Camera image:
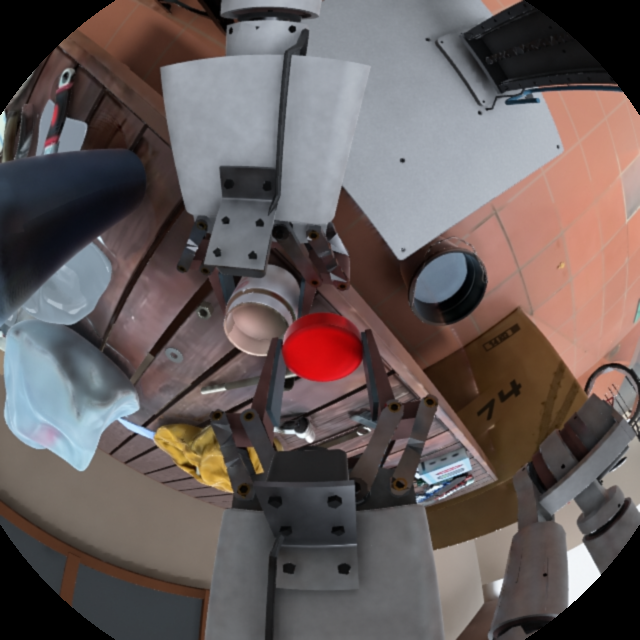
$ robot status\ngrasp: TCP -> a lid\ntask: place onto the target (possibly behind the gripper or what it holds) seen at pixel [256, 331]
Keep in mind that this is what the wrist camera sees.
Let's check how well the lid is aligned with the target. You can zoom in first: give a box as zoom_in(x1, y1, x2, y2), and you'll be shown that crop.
zoom_in(200, 210, 520, 530)
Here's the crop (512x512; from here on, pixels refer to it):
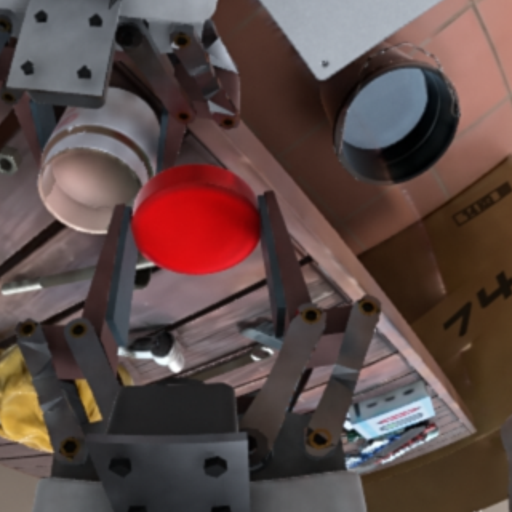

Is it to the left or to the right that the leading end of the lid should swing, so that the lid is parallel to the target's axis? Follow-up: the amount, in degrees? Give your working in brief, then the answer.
Leading end at (196, 214)
10 mm back along its center line: (196, 230)
If it were straight, that would be at (196, 229)
The difference has a component of 0.2 px to the right
At about 2.31 px/mm, that's 0.2 / 2.31 = 0.1 mm
Its tail end leans asin(0.1 / 10) = 1° that way, so its leading end points to the left
So: right, 1°

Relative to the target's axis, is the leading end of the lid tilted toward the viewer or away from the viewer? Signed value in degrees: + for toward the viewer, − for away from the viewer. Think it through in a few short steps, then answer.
Leading end at (196, 214)
10 mm back along its center line: (196, 230)
If it were straight, that would be at (196, 229)
The difference has a component of 0.3 px away from the viewer
At about 1.72 px/mm, that's 0.3 / 1.72 = 0.2 mm
Its tail end leans asin(0.2 / 10) = 1° that way, so its leading end points toward the viewer
So: 1

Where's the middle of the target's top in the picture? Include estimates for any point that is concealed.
(90, 194)

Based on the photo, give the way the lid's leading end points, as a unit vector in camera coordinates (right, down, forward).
[0.00, -0.61, 0.79]

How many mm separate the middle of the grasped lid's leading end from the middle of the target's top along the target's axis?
6.5 mm

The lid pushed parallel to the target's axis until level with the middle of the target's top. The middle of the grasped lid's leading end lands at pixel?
(196, 204)
